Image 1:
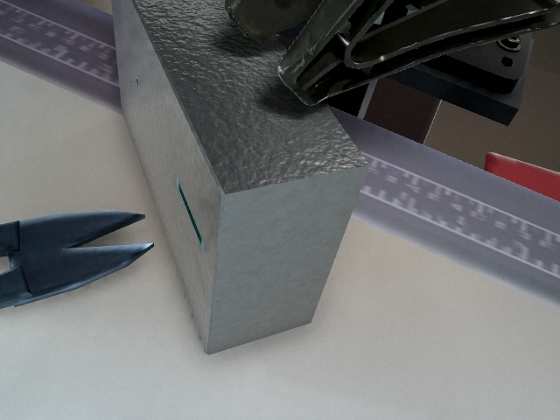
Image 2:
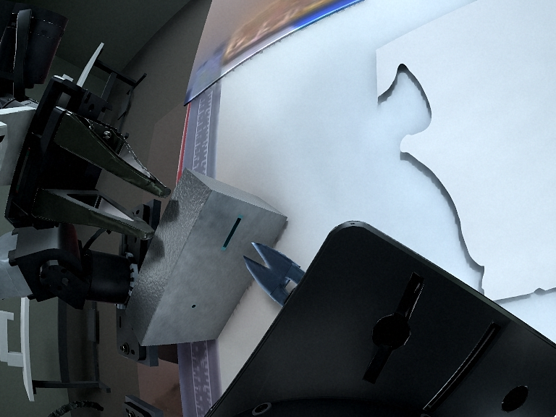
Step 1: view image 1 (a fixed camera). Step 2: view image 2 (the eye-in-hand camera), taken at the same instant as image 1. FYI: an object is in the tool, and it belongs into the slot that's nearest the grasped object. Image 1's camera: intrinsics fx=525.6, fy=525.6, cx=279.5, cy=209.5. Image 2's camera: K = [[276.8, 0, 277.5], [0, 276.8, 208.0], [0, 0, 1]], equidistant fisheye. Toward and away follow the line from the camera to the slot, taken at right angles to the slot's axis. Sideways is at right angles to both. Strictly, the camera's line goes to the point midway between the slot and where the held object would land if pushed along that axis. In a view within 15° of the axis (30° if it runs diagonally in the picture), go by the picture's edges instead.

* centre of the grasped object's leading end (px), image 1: (149, 230)
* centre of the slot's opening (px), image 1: (189, 212)
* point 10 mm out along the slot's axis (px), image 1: (152, 220)
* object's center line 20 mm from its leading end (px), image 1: (75, 248)
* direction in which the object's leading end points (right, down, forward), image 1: [0.91, -0.23, 0.34]
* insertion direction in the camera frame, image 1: [0.91, -0.20, 0.36]
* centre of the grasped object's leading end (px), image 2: (247, 248)
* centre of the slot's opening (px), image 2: (231, 232)
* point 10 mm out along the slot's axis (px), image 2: (240, 241)
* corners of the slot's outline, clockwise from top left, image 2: (237, 217), (241, 218), (226, 247), (222, 246)
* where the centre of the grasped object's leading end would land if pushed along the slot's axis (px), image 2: (238, 240)
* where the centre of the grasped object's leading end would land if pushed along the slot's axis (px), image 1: (184, 222)

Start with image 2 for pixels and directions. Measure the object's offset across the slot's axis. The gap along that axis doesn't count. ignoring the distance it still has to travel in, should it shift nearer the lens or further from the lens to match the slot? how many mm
nearer the lens, 9.7 mm

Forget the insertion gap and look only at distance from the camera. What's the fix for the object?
Move it toward the camera.

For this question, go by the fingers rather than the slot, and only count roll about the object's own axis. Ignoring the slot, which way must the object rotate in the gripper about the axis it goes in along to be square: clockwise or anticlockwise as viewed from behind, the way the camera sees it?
anticlockwise

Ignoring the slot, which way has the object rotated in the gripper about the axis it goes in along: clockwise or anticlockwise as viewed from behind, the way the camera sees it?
clockwise

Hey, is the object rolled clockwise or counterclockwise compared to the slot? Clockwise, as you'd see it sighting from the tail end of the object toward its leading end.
clockwise

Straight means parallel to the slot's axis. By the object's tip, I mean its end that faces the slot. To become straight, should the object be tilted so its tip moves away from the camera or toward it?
It should be tilted so its tip moves away from the camera.

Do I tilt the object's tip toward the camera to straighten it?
No.
